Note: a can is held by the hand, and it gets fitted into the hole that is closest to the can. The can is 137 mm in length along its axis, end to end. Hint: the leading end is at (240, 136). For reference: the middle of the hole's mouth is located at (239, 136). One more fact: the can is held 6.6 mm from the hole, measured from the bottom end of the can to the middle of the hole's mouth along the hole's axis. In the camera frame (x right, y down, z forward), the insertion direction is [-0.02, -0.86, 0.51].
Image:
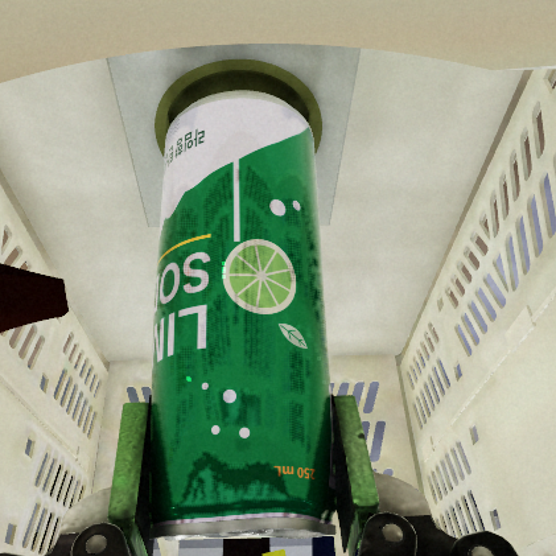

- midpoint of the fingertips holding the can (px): (242, 411)
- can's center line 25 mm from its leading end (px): (240, 194)
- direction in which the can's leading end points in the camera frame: [-0.02, -0.94, 0.34]
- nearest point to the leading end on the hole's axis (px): (239, 148)
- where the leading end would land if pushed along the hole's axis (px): (240, 124)

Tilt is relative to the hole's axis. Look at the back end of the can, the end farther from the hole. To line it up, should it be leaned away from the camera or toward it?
Toward it

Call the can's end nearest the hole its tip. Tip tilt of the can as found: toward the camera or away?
As found, the tip is tilted 10° toward the camera.

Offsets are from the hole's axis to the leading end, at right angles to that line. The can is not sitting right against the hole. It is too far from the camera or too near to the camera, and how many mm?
Too near to the camera, by 5 mm.

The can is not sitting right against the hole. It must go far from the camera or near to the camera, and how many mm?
Far from the camera, by 5 mm.
